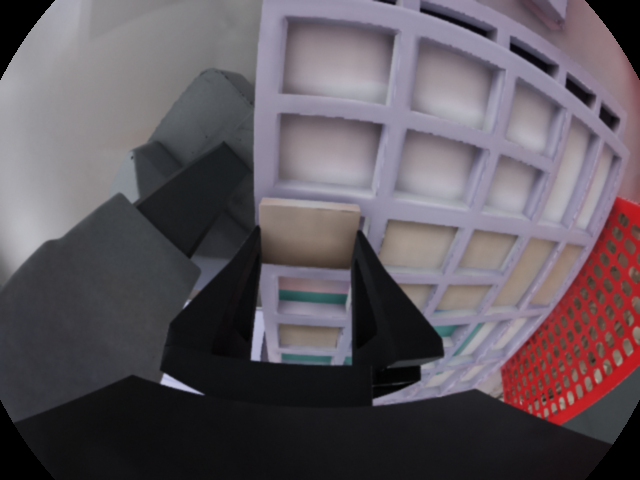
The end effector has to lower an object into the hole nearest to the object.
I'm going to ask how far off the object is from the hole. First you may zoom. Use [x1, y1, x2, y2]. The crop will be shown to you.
[190, 150, 420, 380]
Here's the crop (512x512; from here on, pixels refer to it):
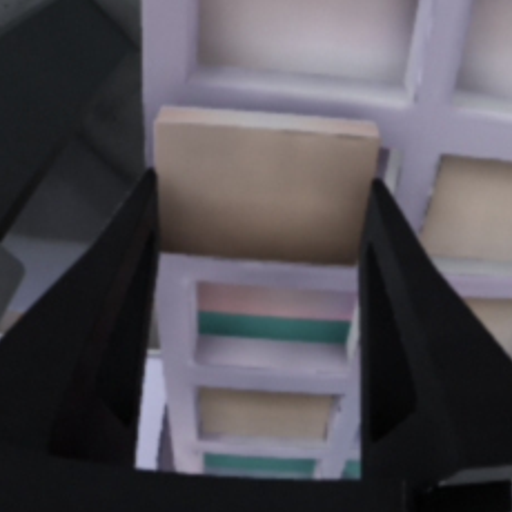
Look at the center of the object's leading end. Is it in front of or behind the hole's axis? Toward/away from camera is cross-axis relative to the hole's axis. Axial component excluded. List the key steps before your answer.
Leading end at [263, 179], hole at [289, 206]
Gap along the axis ≈ 3.9 mm
Pushed straight in, it lands at [264, 172]
Its miss has a component of 33.5 px toward the viewer
Scale that way ≈ 3.14 px/mm
Offset = 33.5 / 3.14 = 10.7 mm
Answer: In front
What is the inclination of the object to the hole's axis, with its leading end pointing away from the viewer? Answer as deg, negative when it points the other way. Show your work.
Leading end at [263, 179]
10 mm back along its center line: [262, 199]
If it were straight, that would be at [261, 201]
The difference has a component of 1.7 px toward the viewer
At about 3.44 px/mm, that's 1.7 / 3.44 = 0.5 mm
Its back end leans asin(0.5 / 10) = 3° that way, so its leading end points away from the viewer
Answer: 3
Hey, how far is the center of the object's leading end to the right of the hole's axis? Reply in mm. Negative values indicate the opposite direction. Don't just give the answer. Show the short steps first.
Leading end at [263, 179], hole at [289, 206]
Gap along the axis ≈ 3.9 mm
Pushed straight in, it lands at [264, 172]
Its miss has a component of 26.6 px to the left
Scale that way ≈ 3.72 px/mm
Offset = 26.6 / 3.72 = 7.2 mm
Answer: -7.2
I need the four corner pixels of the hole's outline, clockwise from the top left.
[186, 131], [404, 150], [376, 270], [188, 256]
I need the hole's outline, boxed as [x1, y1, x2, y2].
[186, 131, 404, 270]
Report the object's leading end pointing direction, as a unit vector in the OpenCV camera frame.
[-0.01, -0.51, 0.86]
